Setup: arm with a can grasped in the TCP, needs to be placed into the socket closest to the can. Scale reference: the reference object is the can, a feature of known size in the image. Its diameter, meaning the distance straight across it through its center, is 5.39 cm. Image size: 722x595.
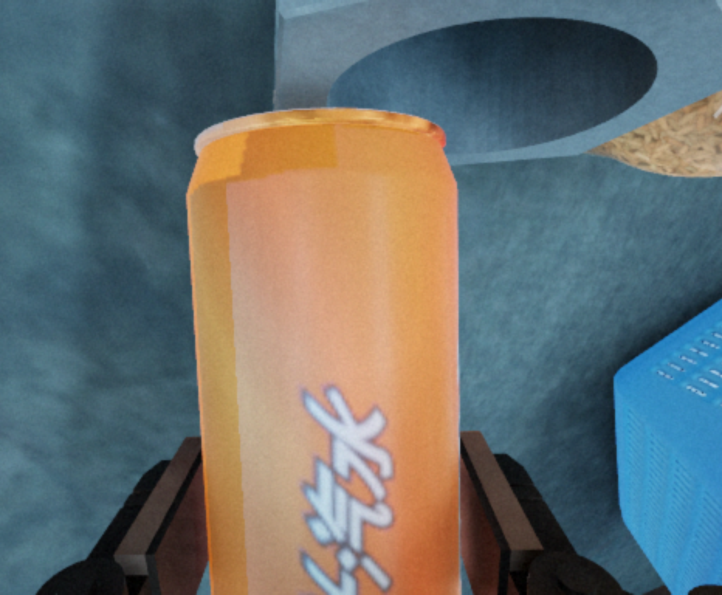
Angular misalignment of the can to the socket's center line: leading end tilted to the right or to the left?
left
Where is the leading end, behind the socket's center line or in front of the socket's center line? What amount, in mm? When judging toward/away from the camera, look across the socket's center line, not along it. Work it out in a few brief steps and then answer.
Leading end at [320, 145], socket at [475, 107]
Gap along the axis ≈ 4.5 mm
Pushed straight in, it lands at [321, 123]
Its miss has a component of 12.2 px away from the viewer
Scale that way ≈ 2.01 px/mm
Offset = 12.2 / 2.01 = 6.1 mm
Answer: behind, 6.1 mm
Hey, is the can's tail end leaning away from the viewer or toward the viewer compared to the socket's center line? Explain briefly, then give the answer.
If it were straight, the can would be seen about 72° from end-on
It's seen about 77° from end-on
Its tail end leans 77 - 72 = 5° away from the viewer, so its leading end points toward the viewer
Answer: away
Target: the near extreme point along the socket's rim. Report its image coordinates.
[515, 17]
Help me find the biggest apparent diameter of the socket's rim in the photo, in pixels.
333 px
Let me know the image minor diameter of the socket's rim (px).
131 px
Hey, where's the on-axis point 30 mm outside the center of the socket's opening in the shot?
[472, 270]
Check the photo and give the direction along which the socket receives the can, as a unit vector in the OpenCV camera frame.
[0.02, -1.00, 0.00]
